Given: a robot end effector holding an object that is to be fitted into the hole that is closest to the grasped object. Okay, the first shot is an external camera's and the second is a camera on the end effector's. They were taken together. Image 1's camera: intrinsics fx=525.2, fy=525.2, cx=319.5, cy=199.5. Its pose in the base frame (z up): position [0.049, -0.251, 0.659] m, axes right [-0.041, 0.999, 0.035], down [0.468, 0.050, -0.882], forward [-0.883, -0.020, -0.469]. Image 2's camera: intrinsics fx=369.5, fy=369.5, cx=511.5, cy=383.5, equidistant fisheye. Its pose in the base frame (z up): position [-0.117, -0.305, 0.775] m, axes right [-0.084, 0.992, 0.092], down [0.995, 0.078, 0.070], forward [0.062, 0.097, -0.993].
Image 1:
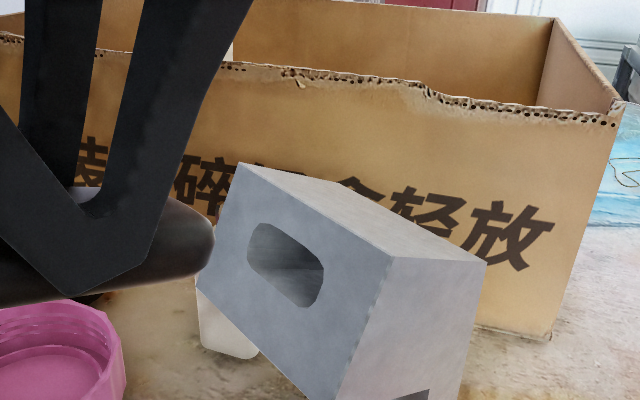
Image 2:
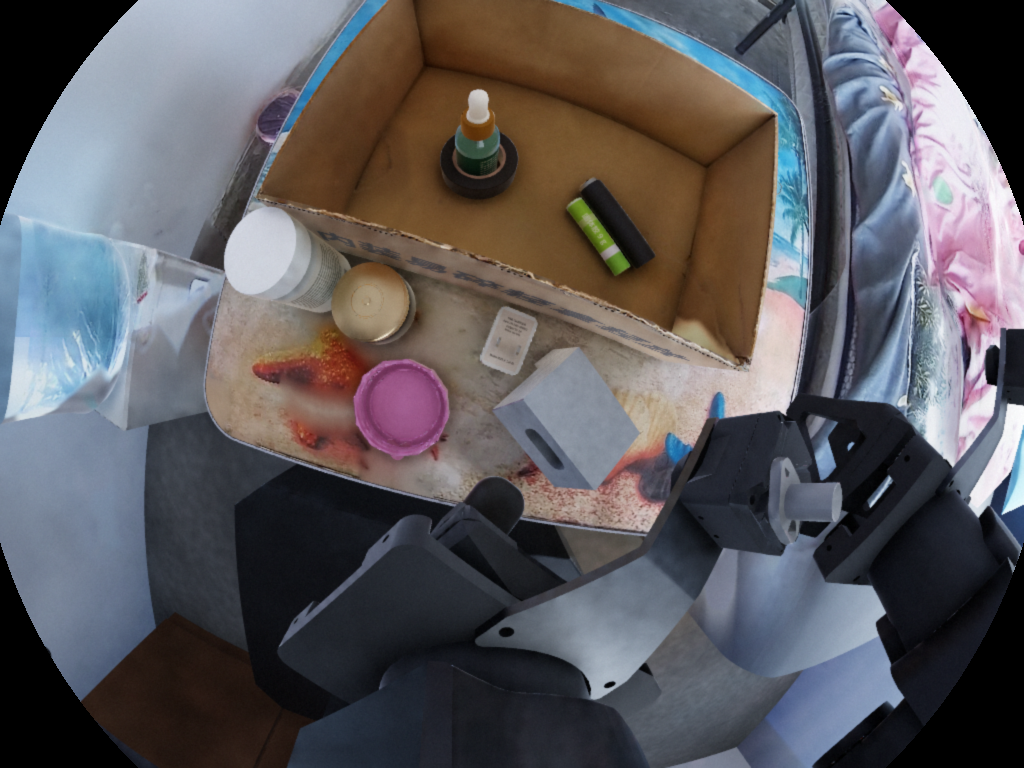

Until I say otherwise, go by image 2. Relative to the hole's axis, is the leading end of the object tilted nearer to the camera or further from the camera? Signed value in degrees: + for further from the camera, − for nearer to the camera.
-6

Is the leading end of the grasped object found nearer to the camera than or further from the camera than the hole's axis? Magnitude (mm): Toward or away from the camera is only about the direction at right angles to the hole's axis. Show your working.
Image 2: leading end at (511, 483), hole at (545, 449)
Image 1: leading end at (193, 228), hole at (282, 262)
Let g be the gap along the axis, d the offset away from image 2's camera, and s the offset to the right in image 2
s ≈ -0.2 mm
In image 2 it looks 24.6 mm out along the axis: 0.92 g + 0.39 d = 24.6
In image 1 it looks -7.0 mm across the axis (down is positive): 0.99 d + 0.11 s = -7.0
Solving: g = 29.7 mm, d = -7.0 mm
Answer: nearer, 7.0 mm

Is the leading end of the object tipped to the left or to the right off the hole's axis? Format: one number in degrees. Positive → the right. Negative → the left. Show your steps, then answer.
Leading end at (511, 483)
20 mm back along its center line: (488, 514)
If it were straight, that would be at (484, 510)
The difference has a component of 5.6 px to the right
At about 1.98 px/mm, that's 5.6 / 1.98 = 2.8 mm
Its back end leans asin(2.8 / 20) = 8° that way, so its leading end points to the left
Answer: -8
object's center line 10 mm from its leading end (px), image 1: (157, 231)
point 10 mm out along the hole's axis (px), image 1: (254, 261)
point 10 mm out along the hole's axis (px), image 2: (533, 461)
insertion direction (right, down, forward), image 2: [0.67, -0.59, 0.44]
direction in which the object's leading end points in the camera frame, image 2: [0.58, -0.73, 0.37]
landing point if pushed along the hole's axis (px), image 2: (548, 446)
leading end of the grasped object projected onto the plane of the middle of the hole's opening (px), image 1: (285, 236)
